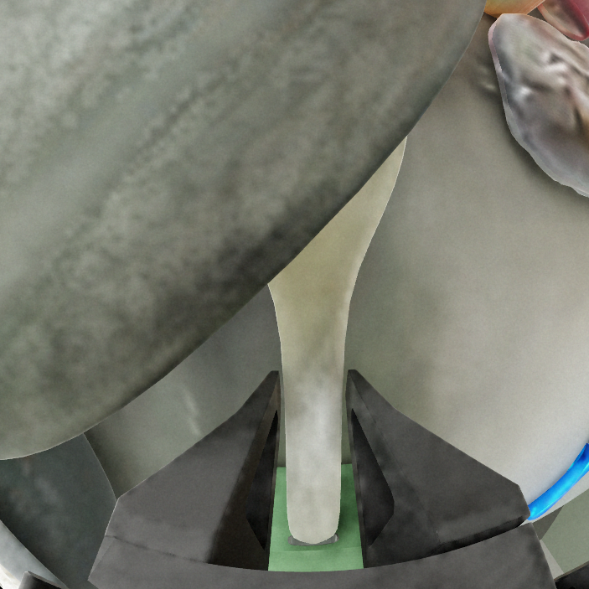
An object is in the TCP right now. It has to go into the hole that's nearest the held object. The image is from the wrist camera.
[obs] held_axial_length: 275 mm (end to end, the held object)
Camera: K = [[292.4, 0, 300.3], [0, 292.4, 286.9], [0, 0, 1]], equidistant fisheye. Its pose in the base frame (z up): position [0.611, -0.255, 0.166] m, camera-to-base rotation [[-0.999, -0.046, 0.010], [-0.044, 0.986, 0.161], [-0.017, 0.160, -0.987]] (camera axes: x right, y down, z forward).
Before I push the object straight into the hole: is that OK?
Not yet. Move the object 1.5 mm further from the camera. Then slide it straight in.
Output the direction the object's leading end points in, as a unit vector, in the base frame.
[-0.07, 1.00, 0.01]
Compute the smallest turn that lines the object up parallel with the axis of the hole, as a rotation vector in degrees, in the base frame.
[-1, 0, 0]
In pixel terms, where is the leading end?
(313, 538)
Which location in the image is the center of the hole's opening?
(313, 539)
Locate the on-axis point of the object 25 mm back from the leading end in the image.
(313, 514)
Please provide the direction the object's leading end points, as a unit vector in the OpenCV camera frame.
[0.02, 0.99, 0.15]
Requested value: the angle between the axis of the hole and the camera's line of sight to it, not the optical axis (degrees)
31
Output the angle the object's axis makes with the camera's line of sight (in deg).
32
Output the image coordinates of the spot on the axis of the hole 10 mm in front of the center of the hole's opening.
(313, 530)
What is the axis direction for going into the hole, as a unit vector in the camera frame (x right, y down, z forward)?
[0.03, 0.99, 0.16]
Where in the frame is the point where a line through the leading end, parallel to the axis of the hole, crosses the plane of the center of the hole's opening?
(313, 541)
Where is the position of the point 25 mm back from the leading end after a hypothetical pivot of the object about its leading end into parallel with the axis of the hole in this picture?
(313, 514)
